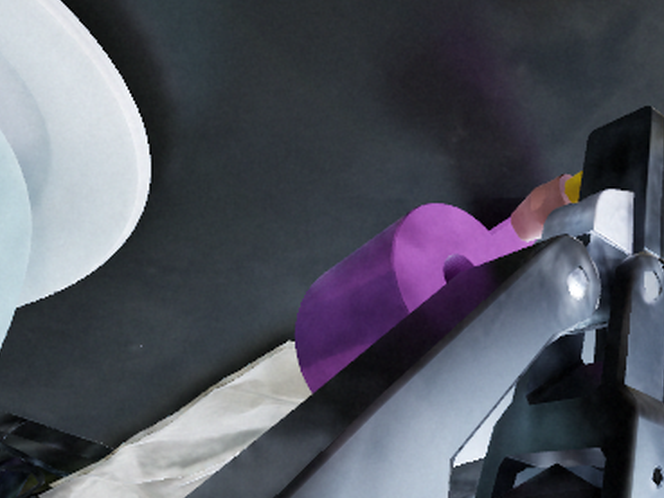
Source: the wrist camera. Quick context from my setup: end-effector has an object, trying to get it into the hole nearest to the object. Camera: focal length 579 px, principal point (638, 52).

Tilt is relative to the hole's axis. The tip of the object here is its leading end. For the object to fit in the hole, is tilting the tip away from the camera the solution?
No
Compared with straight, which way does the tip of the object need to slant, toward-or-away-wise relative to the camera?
Toward the camera
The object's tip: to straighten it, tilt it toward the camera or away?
Toward, by 9°.
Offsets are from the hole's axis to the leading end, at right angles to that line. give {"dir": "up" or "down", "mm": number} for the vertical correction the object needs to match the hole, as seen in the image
{"dir": "down", "mm": 2.8}
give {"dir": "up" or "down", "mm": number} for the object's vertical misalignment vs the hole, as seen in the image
{"dir": "up", "mm": 2.8}
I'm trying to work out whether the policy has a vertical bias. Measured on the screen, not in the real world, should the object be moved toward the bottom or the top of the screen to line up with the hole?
Bottom
